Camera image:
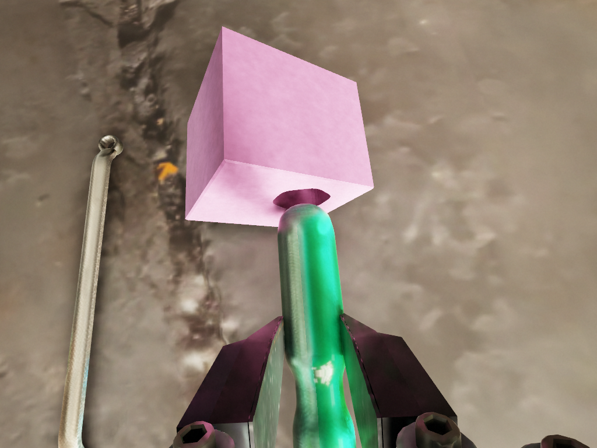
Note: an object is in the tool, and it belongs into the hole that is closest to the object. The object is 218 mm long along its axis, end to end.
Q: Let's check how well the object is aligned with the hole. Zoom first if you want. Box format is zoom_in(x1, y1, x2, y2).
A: zoom_in(140, 120, 400, 380)
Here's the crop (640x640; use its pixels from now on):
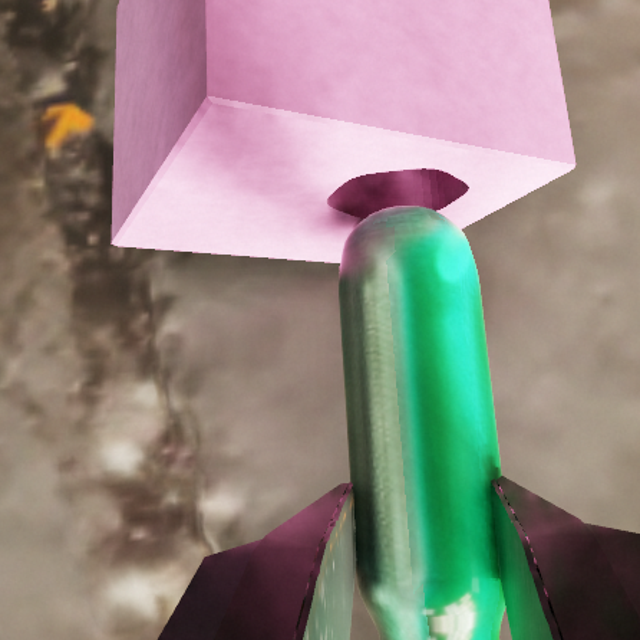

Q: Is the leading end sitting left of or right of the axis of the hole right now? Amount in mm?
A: Right, 0.3 mm

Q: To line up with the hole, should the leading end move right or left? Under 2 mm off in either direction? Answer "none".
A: none
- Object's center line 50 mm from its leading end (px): [430, 552]
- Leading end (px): [400, 210]
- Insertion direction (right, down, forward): [-0.08, -0.96, 0.28]
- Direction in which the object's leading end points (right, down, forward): [-0.08, -0.96, 0.27]
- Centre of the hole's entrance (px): [397, 195]
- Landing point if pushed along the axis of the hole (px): [399, 200]

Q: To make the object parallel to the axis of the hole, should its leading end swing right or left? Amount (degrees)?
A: 0°

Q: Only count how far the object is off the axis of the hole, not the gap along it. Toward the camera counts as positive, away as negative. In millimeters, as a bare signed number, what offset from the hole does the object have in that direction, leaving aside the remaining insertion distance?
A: -2.1

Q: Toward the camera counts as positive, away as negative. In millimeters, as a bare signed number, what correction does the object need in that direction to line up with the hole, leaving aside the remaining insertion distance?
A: 2.1
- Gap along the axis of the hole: 1.7 mm
